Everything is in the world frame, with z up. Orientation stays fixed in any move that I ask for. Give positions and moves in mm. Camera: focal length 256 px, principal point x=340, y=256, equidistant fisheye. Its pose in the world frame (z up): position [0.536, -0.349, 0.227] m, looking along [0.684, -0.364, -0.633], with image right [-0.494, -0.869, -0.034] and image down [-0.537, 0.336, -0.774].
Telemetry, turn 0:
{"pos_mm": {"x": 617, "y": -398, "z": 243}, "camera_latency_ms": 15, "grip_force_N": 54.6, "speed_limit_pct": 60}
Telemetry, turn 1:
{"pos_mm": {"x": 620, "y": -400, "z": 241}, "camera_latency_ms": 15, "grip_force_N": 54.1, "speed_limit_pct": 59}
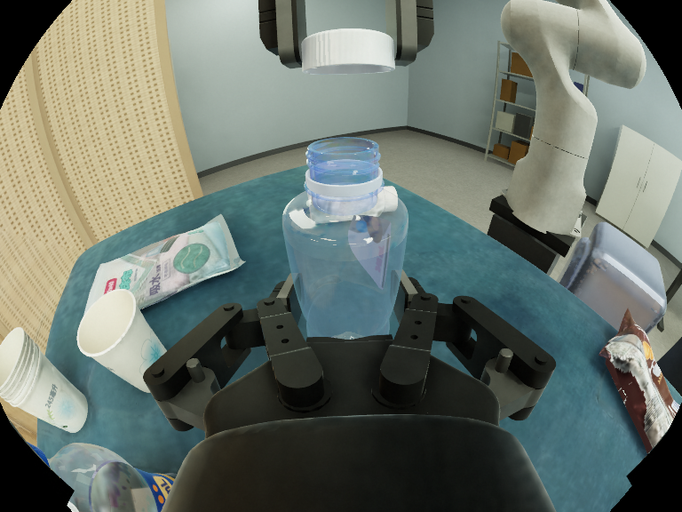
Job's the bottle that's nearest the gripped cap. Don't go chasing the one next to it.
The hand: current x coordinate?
620 mm

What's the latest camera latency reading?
15 ms

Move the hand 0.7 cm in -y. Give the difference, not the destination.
{"x": 0, "y": -7, "z": 0}

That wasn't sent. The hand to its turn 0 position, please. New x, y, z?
{"x": 617, "y": -398, "z": 243}
